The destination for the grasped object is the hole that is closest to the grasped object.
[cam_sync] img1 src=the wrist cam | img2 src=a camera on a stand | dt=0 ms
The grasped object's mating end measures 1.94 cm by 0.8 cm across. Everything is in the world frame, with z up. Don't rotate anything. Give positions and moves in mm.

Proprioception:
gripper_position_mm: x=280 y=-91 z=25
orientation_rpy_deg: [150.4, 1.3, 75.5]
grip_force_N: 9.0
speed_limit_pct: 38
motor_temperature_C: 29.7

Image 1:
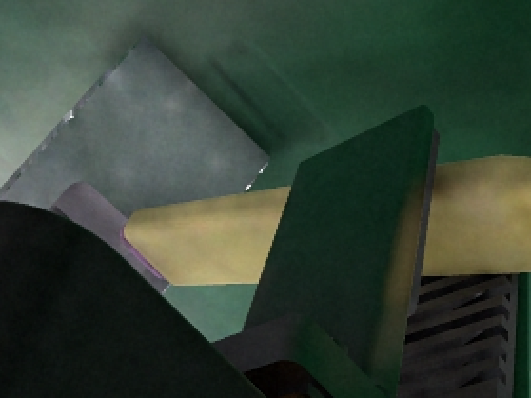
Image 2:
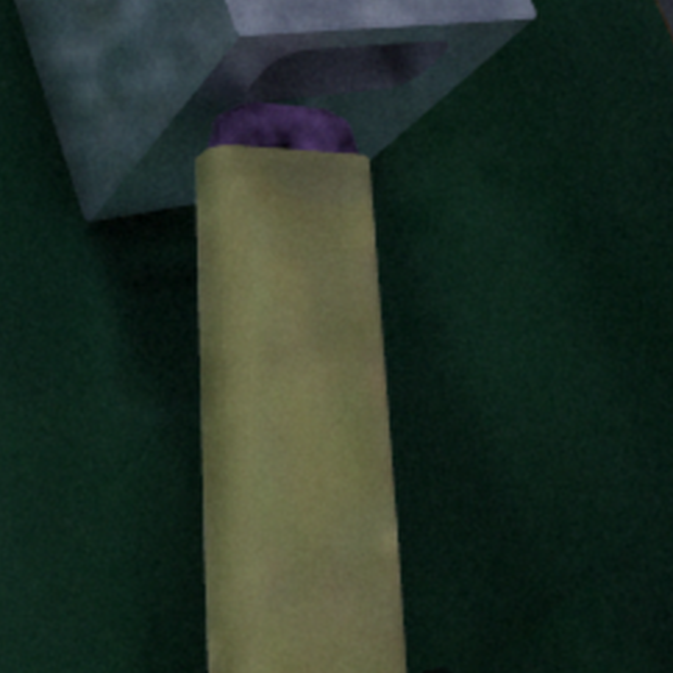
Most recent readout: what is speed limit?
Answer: 38%
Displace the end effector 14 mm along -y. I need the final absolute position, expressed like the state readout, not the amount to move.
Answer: x=280 y=-105 z=25
